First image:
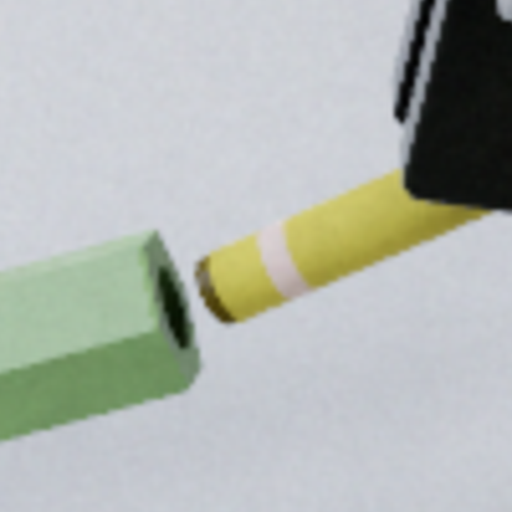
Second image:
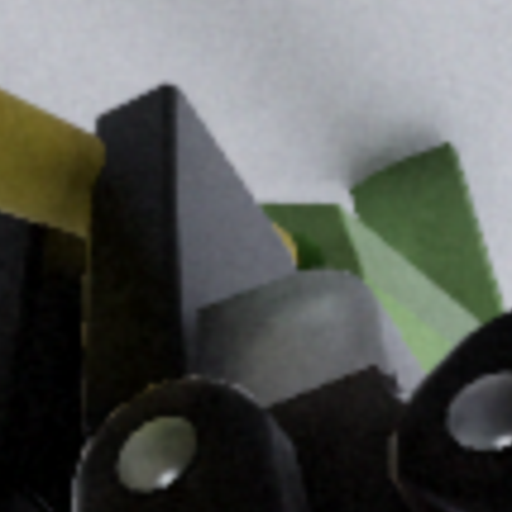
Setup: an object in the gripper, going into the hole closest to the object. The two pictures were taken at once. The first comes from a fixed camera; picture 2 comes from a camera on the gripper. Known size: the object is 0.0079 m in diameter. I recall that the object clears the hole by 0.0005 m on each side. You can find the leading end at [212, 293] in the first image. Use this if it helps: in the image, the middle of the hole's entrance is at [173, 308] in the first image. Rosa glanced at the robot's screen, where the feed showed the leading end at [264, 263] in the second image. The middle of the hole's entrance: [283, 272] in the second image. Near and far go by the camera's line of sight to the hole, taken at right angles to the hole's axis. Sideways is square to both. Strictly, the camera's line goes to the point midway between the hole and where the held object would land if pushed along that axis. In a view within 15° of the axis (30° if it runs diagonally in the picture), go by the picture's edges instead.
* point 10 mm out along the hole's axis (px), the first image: [268, 282]
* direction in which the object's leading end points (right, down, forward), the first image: [-0.90, 0.38, 0.23]
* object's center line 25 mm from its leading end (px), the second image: [169, 223]
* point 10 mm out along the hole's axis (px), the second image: [239, 241]
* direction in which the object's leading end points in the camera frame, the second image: [0.46, 0.15, 0.87]
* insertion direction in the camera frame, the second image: [0.55, 0.32, 0.77]
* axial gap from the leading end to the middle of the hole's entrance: 4 mm
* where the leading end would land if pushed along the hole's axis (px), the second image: [282, 276]
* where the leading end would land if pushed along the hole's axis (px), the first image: [172, 304]
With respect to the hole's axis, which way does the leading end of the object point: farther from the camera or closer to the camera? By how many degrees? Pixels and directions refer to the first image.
10° farther
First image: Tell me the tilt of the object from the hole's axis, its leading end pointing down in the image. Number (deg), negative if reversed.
8
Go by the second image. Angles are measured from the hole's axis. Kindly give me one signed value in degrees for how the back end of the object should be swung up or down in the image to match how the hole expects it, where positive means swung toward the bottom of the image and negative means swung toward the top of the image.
-4°
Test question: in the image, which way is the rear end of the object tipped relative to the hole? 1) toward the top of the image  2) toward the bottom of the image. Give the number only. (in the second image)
2
